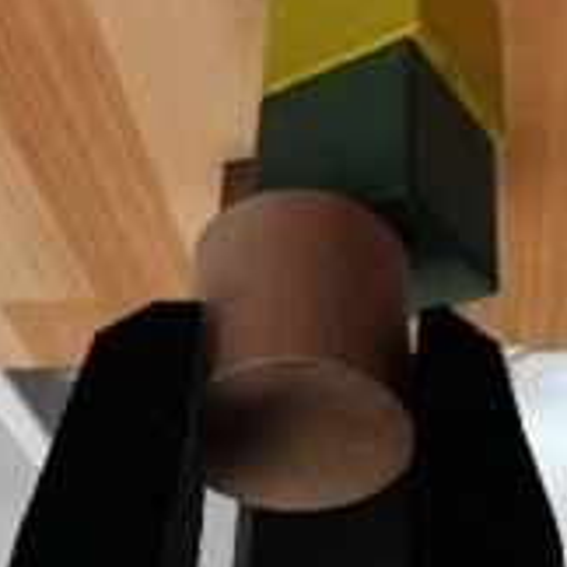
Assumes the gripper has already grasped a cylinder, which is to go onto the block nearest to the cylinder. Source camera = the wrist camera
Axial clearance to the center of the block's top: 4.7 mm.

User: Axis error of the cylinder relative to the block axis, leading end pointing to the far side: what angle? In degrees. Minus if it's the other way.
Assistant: 12
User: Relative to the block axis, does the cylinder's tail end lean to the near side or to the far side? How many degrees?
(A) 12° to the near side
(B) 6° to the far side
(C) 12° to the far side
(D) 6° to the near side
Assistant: A
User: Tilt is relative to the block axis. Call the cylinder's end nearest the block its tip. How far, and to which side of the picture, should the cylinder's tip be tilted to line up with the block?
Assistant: 2° to the right
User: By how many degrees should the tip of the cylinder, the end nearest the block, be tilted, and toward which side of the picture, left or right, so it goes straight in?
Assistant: 2° to the right
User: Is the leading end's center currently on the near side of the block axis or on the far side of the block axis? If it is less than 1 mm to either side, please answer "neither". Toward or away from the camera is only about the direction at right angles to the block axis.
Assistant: Near side
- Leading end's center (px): x=299, y=271
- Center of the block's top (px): x=375, y=276
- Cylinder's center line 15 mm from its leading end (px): x=297, y=355
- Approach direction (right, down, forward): [0.02, -0.86, 0.50]
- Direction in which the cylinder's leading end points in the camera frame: [-0.02, -0.74, 0.67]
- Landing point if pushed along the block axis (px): x=301, y=242
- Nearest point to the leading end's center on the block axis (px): x=374, y=304
